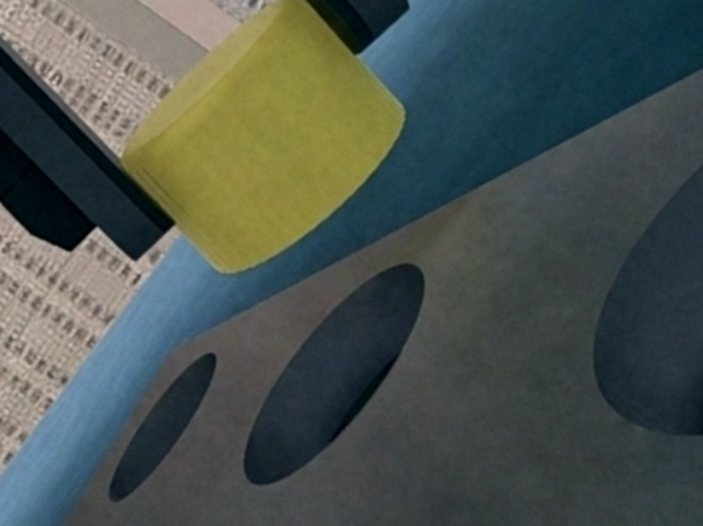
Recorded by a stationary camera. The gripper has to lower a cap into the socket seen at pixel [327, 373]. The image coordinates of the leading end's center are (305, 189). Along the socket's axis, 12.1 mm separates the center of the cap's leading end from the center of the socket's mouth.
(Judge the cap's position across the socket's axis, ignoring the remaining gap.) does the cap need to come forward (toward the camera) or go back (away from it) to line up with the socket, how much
forward, 15.7 mm

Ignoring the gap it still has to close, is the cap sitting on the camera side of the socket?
No

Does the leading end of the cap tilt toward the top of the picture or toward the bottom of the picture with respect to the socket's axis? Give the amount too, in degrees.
down, 10.4°

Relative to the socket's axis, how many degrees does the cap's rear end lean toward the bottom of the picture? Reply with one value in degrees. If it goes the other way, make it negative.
-10.4

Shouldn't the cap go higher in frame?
No

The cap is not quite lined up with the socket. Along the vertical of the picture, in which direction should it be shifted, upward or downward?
Downward

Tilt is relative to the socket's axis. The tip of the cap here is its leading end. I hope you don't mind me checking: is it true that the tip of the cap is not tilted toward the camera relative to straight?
Yes

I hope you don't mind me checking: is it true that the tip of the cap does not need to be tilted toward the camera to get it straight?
No
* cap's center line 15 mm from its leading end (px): (226, 105)
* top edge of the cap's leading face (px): (396, 104)
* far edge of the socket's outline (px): (301, 345)
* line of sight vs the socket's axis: 72.1°
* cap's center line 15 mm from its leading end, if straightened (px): (210, 122)
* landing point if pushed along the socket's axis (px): (381, 243)
